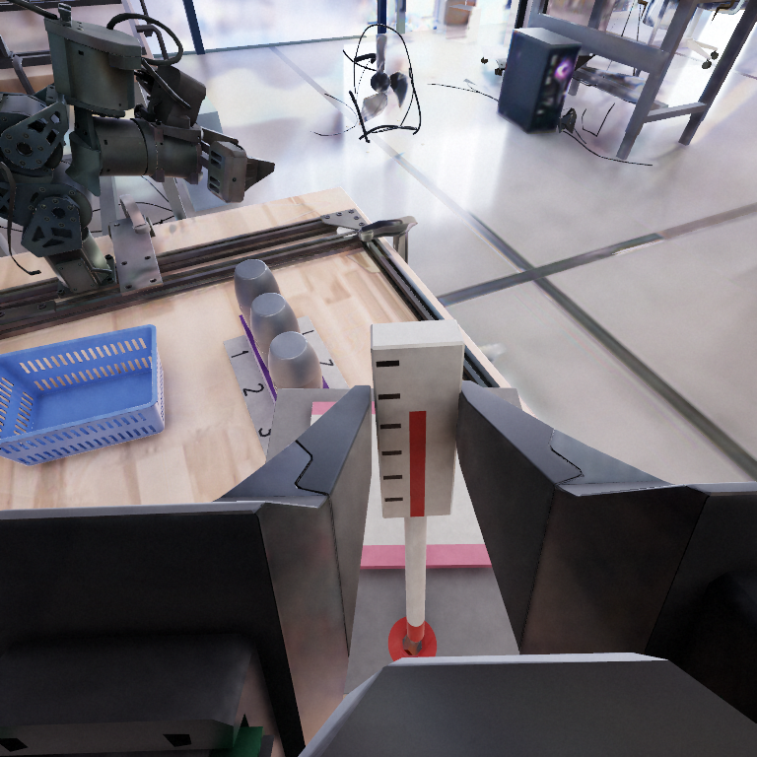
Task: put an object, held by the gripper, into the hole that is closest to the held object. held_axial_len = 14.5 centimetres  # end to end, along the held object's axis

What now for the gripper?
Swing the object's back end 4° to the right and 15° toward the bottom of the picture, pivoting on its lower end. Then guide it straight in.
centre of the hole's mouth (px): [412, 643]
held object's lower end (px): [415, 637]
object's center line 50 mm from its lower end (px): [415, 570]
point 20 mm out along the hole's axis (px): [415, 635]
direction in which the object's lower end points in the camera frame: [0.05, 0.81, 0.58]
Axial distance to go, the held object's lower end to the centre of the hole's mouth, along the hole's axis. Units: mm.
Can't tell exactly when looking along the axis: probably 0 to 24 mm. A side view would settle it.
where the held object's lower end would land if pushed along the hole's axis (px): [412, 644]
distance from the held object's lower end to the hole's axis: 0.4 mm
